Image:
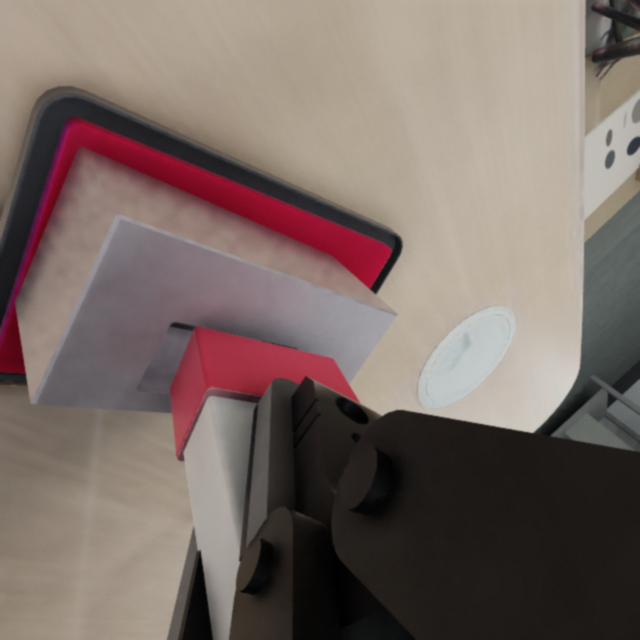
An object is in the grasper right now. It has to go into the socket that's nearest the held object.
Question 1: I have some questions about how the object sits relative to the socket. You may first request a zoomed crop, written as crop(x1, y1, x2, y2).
crop(70, 150, 440, 520)
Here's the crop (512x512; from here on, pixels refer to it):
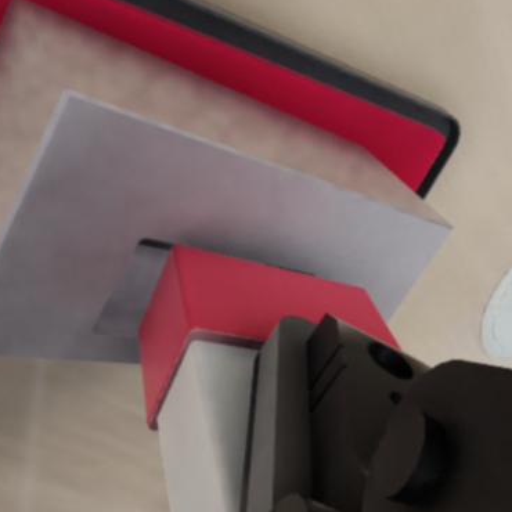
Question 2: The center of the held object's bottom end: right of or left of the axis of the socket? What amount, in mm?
right, 5.6 mm
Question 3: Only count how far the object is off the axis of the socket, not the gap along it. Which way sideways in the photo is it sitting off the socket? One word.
right
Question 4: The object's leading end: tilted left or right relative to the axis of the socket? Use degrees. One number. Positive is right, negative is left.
9
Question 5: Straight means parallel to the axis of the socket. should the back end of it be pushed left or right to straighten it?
right
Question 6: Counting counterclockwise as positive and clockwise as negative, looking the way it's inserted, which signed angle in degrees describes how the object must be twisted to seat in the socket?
-7°
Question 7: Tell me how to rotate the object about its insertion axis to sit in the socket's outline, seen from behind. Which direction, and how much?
Clockwise, 7 degrees
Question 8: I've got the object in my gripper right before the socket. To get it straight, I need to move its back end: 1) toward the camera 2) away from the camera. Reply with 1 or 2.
2
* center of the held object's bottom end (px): (257, 309)
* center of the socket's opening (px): (214, 301)
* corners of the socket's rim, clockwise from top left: (141, 237), (318, 275), (269, 350), (89, 333)
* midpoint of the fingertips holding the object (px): (298, 447)
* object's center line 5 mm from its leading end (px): (263, 327)
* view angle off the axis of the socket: 47°
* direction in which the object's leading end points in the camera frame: [-0.32, -0.50, 0.81]
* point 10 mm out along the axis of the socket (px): (236, 338)
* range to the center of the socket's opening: 11.9 cm
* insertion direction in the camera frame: [-0.51, -0.56, 0.66]
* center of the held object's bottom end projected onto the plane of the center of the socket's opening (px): (243, 289)
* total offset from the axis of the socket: 5.8 mm
